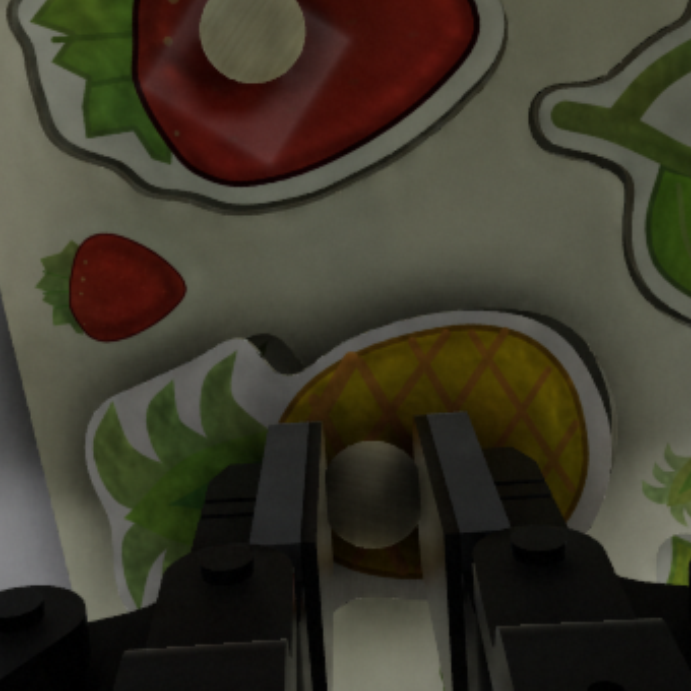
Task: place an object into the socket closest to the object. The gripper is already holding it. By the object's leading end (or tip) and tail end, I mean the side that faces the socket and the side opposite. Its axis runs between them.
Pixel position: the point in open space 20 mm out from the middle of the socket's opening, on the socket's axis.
(382, 523)
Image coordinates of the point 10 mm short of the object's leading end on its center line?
(351, 472)
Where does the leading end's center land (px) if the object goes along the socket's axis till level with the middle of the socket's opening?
(348, 437)
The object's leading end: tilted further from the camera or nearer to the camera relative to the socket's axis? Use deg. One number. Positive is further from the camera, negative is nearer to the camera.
16
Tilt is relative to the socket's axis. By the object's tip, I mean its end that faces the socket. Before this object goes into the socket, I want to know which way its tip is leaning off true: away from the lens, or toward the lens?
Away from the lens
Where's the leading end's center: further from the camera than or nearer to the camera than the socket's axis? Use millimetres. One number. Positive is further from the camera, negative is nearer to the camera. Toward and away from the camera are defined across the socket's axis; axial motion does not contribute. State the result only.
-3.7
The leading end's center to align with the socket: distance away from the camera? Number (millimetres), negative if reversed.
3.7
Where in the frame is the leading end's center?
(351, 462)
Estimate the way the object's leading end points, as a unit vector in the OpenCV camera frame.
[0.03, 0.09, 1.00]
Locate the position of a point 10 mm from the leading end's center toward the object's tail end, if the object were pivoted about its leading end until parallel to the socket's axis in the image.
(355, 494)
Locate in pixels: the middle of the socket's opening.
(371, 460)
